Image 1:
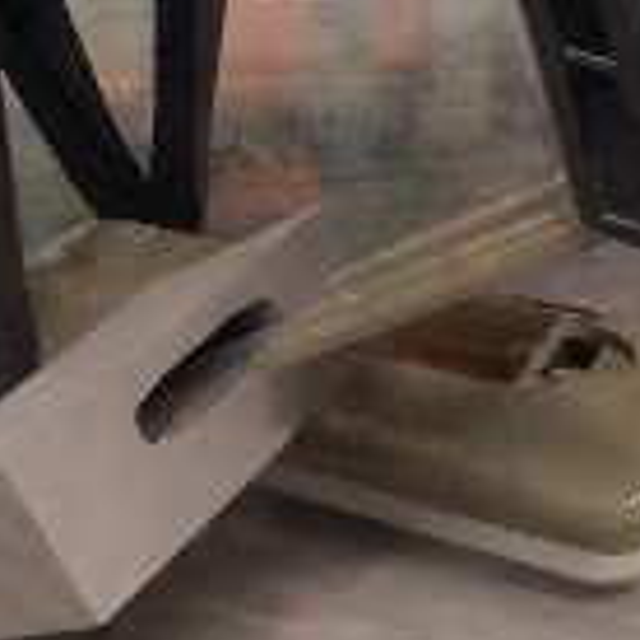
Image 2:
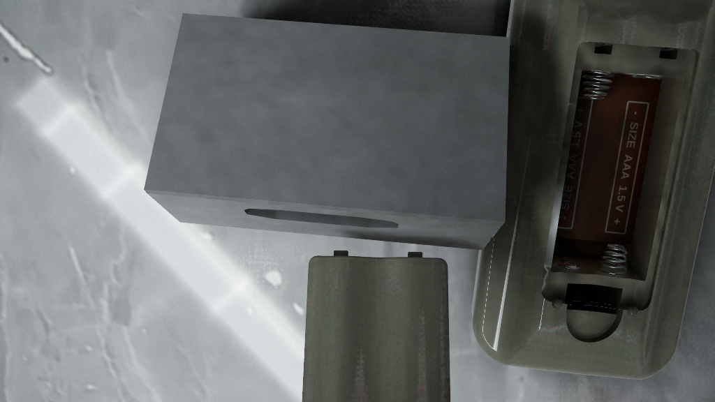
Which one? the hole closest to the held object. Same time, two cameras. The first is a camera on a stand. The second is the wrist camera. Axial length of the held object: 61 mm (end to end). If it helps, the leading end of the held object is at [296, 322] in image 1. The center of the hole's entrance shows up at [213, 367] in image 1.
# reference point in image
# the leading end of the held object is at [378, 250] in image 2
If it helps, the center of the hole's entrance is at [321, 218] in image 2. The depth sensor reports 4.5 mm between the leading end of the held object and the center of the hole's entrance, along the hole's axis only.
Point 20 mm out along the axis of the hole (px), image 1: [342, 318]
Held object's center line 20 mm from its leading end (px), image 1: [435, 266]
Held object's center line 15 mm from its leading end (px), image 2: [376, 336]
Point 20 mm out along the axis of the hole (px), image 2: [307, 331]
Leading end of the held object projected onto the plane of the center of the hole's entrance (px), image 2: [380, 226]
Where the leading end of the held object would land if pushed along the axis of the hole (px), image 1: [269, 332]

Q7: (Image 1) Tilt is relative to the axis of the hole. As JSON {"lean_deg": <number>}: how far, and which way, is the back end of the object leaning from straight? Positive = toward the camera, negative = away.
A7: {"lean_deg": -5}

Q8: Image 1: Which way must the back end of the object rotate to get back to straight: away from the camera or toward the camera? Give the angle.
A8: Toward the camera, 5°

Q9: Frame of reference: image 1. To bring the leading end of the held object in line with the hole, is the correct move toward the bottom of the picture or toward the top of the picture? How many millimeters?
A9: Down, 1.4 mm

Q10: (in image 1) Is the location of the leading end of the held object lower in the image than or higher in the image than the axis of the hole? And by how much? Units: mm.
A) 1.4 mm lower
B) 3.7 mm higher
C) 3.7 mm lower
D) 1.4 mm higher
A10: D

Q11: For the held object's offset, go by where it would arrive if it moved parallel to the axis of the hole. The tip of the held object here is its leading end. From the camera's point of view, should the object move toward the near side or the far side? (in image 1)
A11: Toward the near side.

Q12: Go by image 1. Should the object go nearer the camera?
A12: Yes

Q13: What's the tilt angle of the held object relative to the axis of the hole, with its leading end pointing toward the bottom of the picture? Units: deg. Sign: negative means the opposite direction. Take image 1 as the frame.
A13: 0

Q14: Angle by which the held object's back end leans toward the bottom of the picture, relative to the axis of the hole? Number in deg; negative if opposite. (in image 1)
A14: 0

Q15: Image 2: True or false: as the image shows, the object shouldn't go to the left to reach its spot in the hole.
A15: False

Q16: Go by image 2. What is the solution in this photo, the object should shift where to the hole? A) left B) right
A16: A

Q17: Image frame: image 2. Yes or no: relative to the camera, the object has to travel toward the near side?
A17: Yes
